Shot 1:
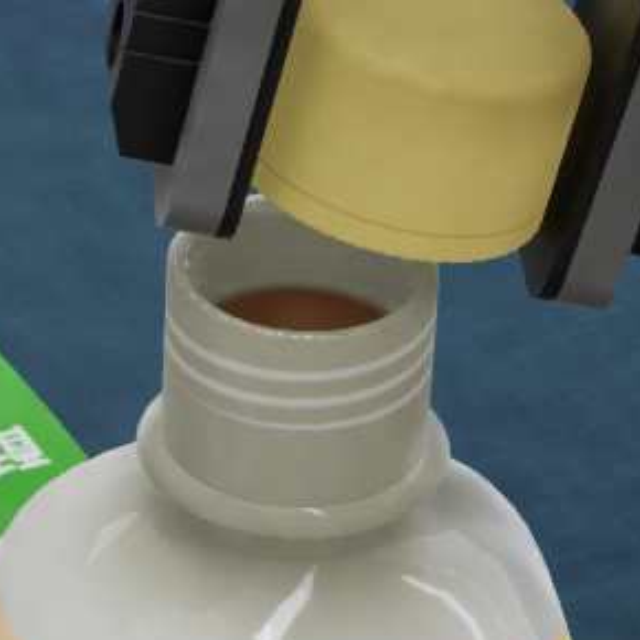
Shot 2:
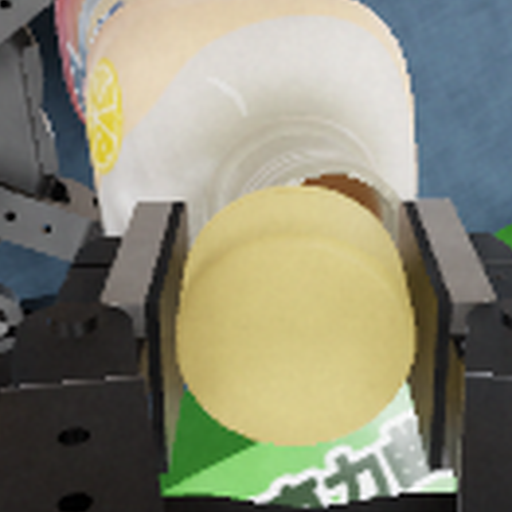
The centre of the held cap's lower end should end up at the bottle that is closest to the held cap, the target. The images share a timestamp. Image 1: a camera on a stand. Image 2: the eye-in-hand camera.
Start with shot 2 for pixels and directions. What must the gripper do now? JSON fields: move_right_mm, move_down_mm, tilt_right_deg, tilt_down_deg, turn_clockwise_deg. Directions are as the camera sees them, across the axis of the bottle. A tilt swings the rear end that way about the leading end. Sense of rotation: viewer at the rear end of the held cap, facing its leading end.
{"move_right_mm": 7.4, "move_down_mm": -2.0, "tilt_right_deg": 13, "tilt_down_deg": -2, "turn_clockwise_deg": 0}
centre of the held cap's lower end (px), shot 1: [384, 175]
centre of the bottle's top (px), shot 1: [303, 263]
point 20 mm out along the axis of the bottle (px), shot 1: [312, 80]
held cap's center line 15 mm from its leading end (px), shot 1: [427, 38]
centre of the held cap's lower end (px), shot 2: [293, 287]
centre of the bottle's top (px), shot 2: [328, 249]
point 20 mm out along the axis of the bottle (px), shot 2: [369, 300]
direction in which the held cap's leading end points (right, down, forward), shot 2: [0.00, -0.40, 0.92]
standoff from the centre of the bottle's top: 8.5 mm
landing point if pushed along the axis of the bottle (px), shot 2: [279, 265]
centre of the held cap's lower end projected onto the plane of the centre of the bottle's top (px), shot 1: [379, 251]
